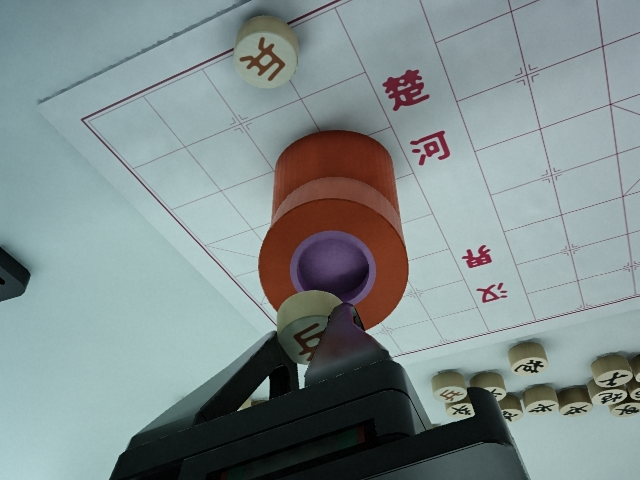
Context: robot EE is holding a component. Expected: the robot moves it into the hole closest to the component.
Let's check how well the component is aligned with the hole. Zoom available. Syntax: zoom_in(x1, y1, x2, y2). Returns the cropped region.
zoom_in(210, 160, 420, 370)
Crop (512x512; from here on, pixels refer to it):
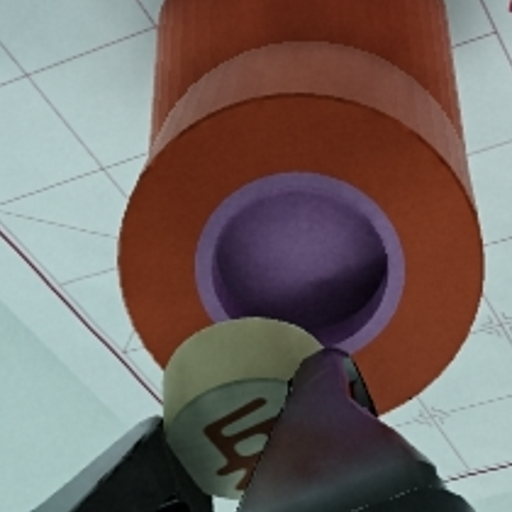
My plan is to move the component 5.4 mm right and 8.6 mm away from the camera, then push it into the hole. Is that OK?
No. That move goes the wrong way. Swing the component's back end 11 deg left and 16 deg toward the camera, pivoting on its leading end. Move the component 5.4 mm right and 8.6 mm toward the camera. Then push it straight in.
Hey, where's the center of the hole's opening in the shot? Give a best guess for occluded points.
[299, 271]
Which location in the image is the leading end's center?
[247, 378]
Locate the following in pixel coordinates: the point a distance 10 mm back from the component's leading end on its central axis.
[253, 429]
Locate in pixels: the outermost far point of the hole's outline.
[287, 350]
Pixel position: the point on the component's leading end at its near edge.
[261, 314]
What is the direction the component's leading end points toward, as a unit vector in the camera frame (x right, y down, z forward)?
[-0.09, -0.61, 0.79]
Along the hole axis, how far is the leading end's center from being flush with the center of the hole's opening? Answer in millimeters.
21.0 mm
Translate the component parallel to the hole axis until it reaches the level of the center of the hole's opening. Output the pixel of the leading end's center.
[258, 315]
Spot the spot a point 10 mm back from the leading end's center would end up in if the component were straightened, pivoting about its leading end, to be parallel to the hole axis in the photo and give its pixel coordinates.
[241, 412]
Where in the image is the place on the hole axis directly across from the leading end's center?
[292, 330]
